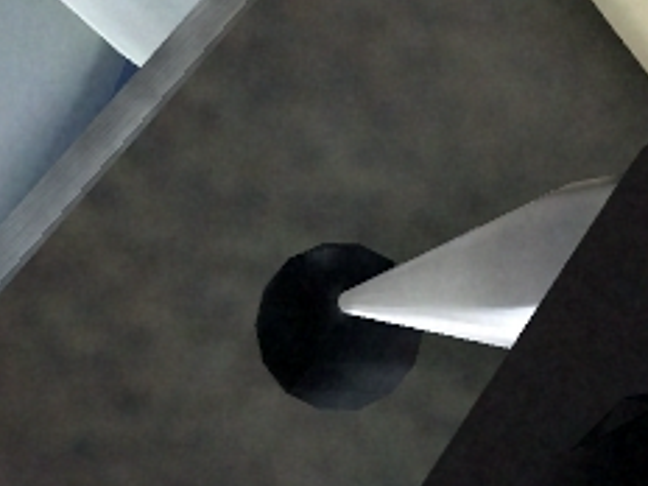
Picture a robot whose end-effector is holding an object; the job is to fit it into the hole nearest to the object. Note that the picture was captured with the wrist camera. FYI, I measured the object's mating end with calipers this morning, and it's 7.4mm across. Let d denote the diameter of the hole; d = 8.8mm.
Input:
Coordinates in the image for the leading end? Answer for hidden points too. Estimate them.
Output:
x=348, y=302

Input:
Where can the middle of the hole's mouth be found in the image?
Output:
x=340, y=326

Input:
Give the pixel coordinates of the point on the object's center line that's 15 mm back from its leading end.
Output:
x=523, y=280

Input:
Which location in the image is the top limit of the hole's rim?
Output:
x=341, y=241

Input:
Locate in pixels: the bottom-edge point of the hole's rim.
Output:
x=339, y=412

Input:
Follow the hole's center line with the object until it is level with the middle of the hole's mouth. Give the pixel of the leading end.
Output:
x=283, y=307

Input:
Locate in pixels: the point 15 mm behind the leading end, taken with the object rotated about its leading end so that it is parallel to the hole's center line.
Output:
x=440, y=294

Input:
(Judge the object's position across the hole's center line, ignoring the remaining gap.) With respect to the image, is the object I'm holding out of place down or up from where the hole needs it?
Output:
up

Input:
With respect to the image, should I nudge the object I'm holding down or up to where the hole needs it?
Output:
down

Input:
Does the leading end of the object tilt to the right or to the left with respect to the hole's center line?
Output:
Left

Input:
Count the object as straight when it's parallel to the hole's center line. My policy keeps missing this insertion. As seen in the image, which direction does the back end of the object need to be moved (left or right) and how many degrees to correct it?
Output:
Left, 14 degrees

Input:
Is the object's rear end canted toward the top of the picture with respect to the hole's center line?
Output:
Yes

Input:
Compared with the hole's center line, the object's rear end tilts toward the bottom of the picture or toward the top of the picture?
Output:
Up
